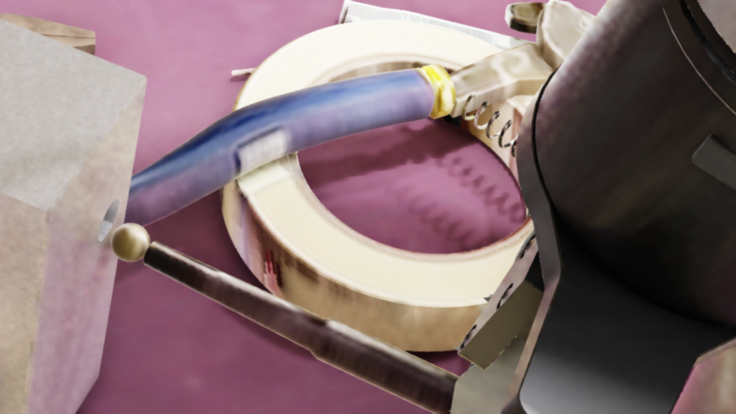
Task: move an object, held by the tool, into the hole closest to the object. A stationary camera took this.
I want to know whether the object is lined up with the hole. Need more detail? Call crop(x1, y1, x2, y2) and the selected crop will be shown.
crop(50, 110, 230, 290)
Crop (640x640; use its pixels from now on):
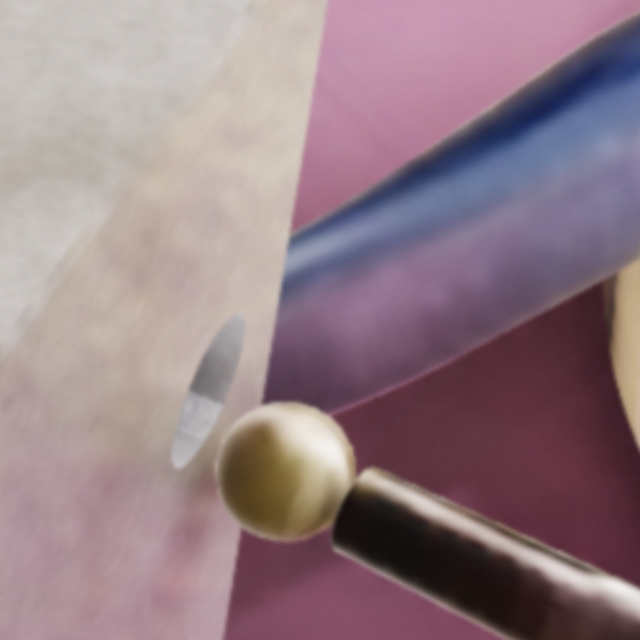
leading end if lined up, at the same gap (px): (210, 391)

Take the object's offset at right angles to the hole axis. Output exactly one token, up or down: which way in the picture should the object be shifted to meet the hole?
up

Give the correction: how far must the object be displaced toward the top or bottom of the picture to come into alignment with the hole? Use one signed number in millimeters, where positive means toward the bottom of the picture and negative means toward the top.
-3 mm
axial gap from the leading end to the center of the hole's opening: 0 mm

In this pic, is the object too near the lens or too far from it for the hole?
Too far

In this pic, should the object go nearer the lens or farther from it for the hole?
Nearer
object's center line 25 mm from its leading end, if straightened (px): (558, 578)
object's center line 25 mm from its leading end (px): (548, 597)

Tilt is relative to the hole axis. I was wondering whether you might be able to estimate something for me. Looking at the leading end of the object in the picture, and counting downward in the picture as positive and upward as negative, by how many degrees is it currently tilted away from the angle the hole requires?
-3°

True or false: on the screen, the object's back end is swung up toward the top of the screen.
False
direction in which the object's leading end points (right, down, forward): [-0.90, -0.42, 0.13]
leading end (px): (224, 442)
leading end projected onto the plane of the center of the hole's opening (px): (222, 441)
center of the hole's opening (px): (208, 390)
